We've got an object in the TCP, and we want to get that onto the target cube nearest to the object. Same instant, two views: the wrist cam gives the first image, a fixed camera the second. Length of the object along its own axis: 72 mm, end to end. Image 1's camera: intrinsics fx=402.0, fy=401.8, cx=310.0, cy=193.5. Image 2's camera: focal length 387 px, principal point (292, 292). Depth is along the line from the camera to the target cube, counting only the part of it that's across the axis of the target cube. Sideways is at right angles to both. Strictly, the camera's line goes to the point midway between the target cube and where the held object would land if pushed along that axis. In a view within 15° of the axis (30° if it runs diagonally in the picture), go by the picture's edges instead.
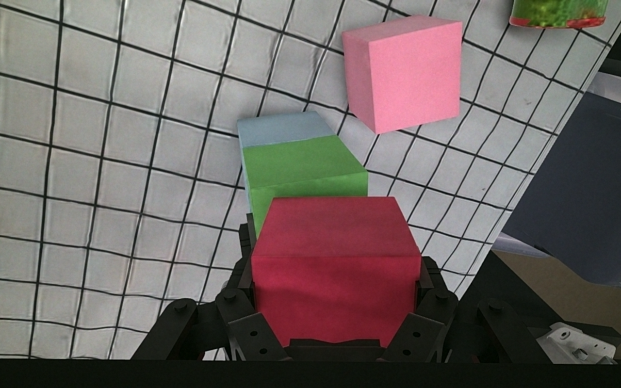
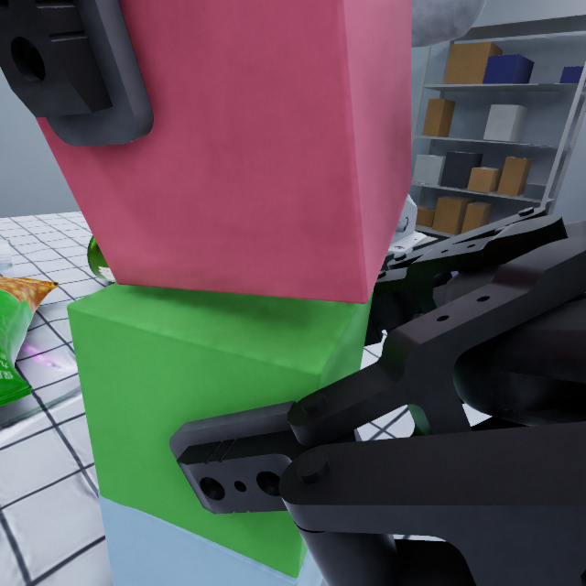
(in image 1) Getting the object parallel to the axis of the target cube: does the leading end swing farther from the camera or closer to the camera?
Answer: Closer
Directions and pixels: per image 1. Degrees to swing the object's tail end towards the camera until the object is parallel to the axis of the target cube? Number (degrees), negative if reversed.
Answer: -14
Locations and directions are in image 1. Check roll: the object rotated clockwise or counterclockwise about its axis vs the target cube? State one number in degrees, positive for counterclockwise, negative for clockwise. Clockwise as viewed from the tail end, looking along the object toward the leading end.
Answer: -2
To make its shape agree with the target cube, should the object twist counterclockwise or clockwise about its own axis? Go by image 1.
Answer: Counterclockwise
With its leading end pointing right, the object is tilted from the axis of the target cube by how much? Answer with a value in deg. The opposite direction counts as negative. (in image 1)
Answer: 11
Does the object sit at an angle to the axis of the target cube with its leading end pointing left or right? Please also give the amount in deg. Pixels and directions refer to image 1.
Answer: 11° right
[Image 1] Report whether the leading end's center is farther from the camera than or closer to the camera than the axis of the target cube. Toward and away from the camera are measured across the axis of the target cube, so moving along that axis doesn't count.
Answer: Farther
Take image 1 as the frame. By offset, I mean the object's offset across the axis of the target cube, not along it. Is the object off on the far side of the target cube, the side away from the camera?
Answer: Yes
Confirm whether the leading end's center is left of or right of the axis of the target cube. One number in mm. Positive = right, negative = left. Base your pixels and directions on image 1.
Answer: 5.9
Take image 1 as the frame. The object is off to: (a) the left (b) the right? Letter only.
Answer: b
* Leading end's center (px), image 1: (333, 250)
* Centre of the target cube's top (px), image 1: (314, 229)
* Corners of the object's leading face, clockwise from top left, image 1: (272, 196), (394, 195), (390, 300), (279, 300)
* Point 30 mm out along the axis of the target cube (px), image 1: (325, 257)
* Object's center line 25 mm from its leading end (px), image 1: (334, 272)
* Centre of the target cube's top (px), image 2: (247, 284)
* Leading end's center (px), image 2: (280, 230)
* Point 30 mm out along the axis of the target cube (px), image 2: (249, 185)
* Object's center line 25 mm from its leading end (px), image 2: (262, 147)
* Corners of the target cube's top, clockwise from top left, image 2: (62, 303), (211, 241), (377, 270), (320, 373)
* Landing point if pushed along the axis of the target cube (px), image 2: (277, 279)
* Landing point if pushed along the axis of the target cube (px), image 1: (327, 235)
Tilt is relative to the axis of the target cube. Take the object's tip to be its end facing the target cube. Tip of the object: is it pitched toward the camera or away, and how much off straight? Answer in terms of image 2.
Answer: Away, 10°
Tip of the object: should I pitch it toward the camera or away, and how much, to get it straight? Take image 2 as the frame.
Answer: Toward, 10°
